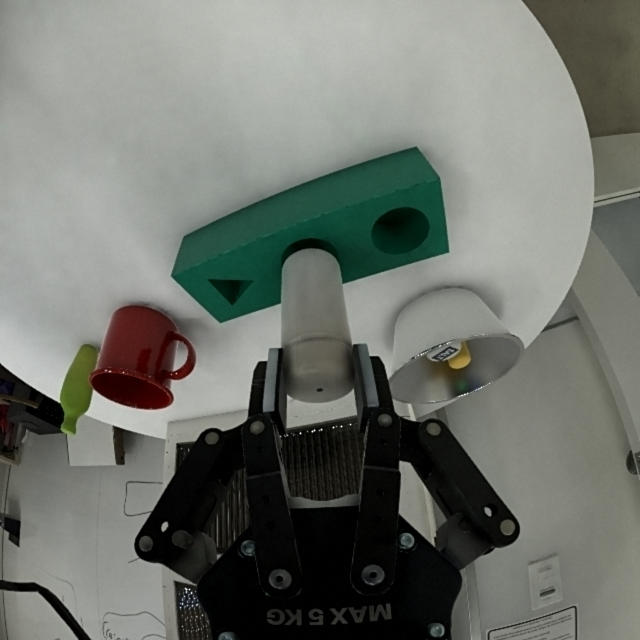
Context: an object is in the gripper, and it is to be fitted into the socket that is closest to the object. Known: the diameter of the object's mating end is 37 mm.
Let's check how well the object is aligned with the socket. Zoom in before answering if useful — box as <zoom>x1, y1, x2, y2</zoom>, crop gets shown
<zoom>170, 180, 400, 410</zoom>
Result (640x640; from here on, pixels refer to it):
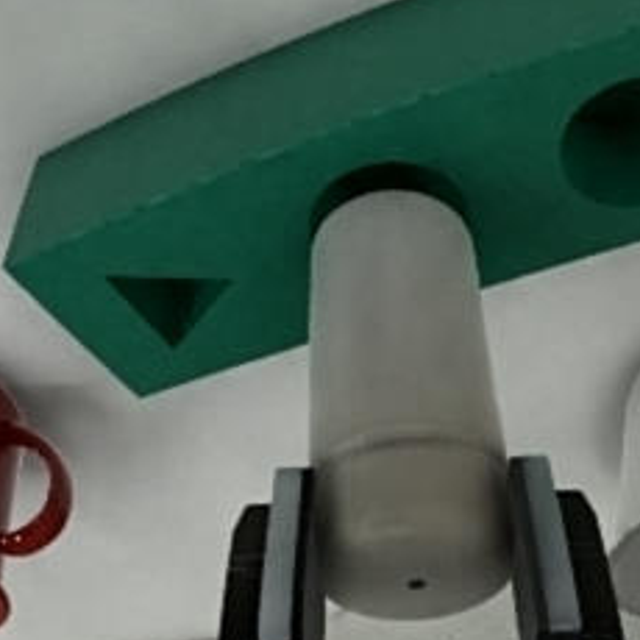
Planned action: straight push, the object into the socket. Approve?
Not yet. Tilt the object's tail end 4° away from the viewer, pivoting on its leading end. Move the object 1.7 mm away from the viewer. Then guide it straight in.
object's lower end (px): (391, 248)
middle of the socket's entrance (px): (390, 225)
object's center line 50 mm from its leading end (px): (403, 417)
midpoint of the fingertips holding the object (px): (411, 501)
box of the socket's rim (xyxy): [308, 162, 470, 281]
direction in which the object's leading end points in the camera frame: [-0.06, -0.76, 0.65]
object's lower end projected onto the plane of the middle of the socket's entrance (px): (389, 220)
